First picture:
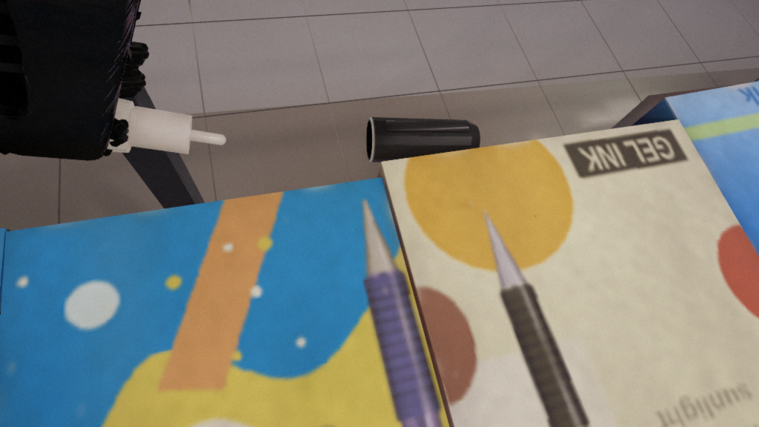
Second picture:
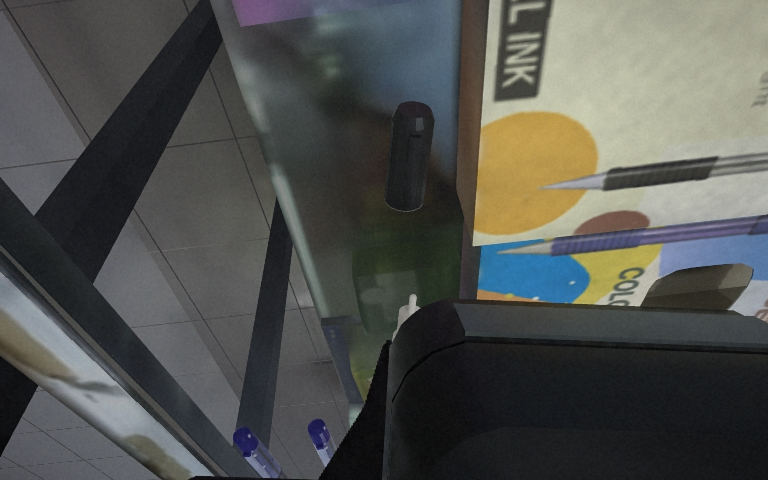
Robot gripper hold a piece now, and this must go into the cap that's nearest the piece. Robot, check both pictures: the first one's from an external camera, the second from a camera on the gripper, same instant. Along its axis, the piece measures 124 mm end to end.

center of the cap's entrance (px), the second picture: (403, 199)
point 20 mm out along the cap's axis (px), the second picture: (397, 253)
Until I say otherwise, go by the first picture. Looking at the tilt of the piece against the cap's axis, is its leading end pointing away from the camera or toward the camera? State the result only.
away
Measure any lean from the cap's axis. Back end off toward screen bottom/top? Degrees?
Toward screen top, 8.9°
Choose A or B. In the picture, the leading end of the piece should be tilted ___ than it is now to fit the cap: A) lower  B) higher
B
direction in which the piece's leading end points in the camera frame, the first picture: [0.92, 0.10, 0.38]
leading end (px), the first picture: (225, 140)
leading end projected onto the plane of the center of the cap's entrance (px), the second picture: (426, 217)
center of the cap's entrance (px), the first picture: (369, 139)
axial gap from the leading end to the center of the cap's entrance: 3.02 cm
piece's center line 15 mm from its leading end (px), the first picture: (140, 127)
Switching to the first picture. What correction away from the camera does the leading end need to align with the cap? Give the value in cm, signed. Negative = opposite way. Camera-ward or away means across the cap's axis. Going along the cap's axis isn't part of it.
+0.85
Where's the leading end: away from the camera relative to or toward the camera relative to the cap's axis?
toward
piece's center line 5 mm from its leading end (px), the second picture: (411, 308)
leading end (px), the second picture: (413, 294)
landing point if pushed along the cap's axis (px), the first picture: (375, 141)
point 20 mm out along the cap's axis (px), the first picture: (280, 139)
